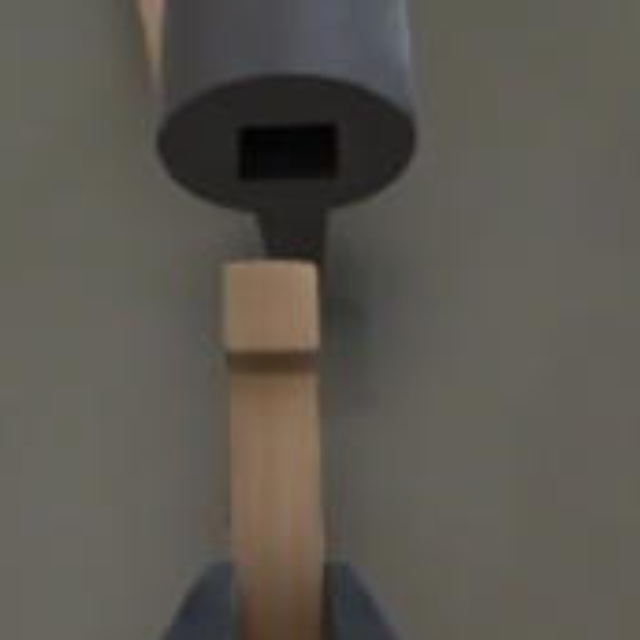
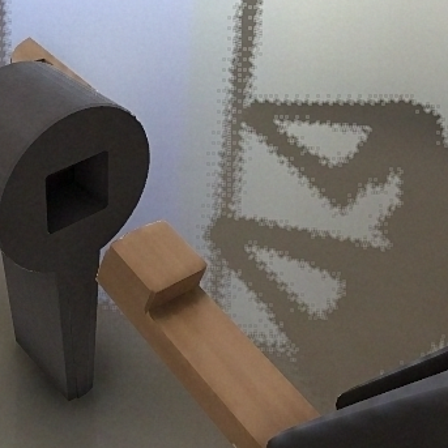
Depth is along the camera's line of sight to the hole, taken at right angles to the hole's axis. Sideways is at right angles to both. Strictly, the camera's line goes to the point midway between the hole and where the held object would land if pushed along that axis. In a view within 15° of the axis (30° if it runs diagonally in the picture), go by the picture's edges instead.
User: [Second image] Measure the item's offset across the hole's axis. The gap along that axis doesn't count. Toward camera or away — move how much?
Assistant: 1.5 mm away from the camera.
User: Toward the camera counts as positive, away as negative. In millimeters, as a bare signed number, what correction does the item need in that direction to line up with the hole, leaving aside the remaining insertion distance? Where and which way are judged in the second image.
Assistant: -1.5
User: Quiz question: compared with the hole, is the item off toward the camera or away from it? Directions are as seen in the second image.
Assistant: Toward it
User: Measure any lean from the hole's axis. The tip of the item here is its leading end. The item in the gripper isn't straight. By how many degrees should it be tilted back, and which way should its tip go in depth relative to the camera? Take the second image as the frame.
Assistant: 11°, tip away from the camera
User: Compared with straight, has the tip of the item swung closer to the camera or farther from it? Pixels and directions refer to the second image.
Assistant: closer
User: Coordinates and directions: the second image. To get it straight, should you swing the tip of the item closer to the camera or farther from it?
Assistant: farther
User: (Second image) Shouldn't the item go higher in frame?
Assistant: Yes
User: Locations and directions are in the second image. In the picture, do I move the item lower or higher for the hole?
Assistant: Move it higher in the picture.
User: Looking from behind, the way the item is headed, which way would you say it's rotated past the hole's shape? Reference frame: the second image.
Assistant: Clockwise.
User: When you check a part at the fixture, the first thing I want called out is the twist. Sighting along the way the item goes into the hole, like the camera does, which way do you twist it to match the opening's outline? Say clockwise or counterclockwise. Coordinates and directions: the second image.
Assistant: counterclockwise
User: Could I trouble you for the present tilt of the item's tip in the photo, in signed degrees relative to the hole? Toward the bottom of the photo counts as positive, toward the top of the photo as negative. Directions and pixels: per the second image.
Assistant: -9°
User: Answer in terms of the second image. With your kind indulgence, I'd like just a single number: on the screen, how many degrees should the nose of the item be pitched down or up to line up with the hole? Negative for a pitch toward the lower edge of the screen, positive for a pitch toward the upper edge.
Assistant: -9°
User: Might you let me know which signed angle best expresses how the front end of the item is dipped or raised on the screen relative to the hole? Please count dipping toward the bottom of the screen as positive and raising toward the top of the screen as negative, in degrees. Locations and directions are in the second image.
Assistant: -9°
